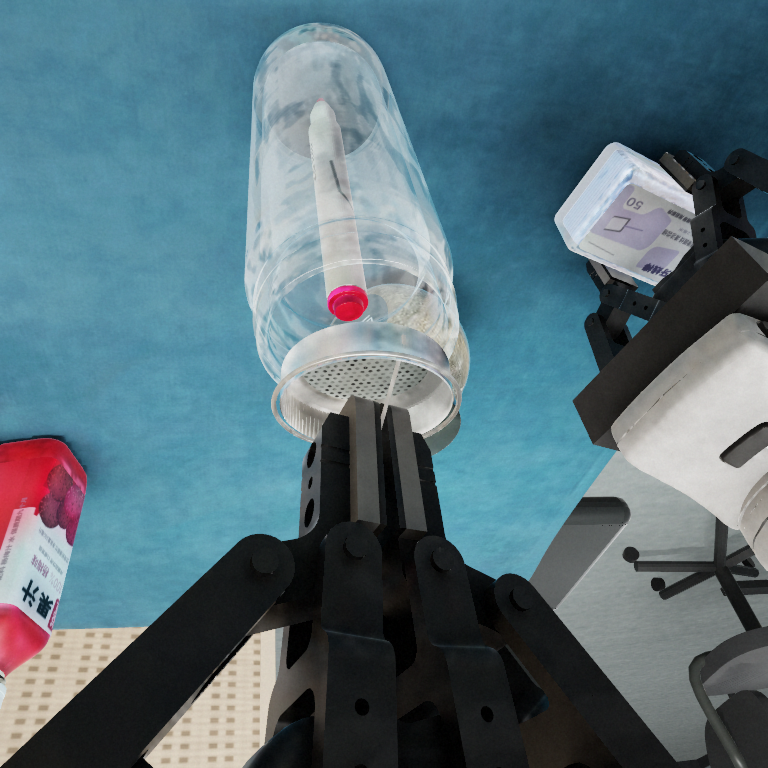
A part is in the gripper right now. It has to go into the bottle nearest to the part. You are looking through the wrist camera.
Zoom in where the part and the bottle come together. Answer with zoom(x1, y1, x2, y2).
zoom(230, 180, 560, 510)
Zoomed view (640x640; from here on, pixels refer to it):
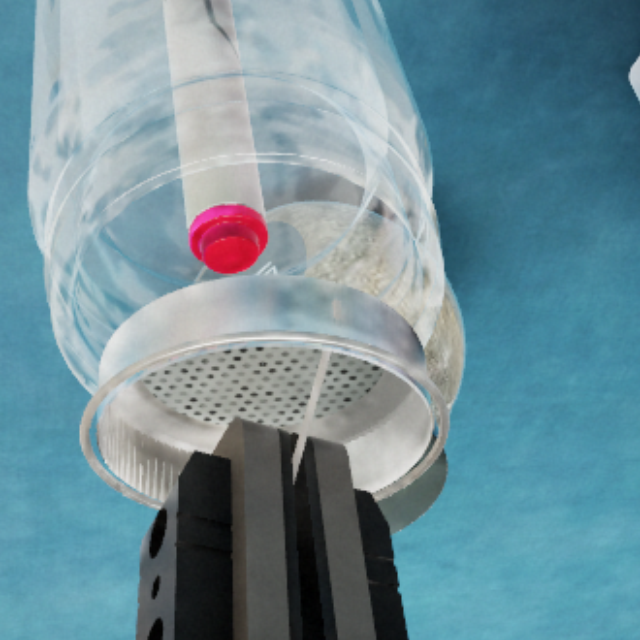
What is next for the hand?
Swing the part's rear end 6° right and 11° closer to the camera, pivoting on its leading end. Then push it straight in.
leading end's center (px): [262, 361]
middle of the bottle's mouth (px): [251, 313]
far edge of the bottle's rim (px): [270, 432]
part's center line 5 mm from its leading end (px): [264, 390]
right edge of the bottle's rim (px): [428, 286]
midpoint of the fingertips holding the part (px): [264, 511]
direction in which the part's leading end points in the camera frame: [-0.05, -0.84, 0.54]
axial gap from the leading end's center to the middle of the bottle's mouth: 10 mm
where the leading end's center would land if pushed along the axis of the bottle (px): [255, 316]
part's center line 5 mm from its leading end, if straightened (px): [266, 385]
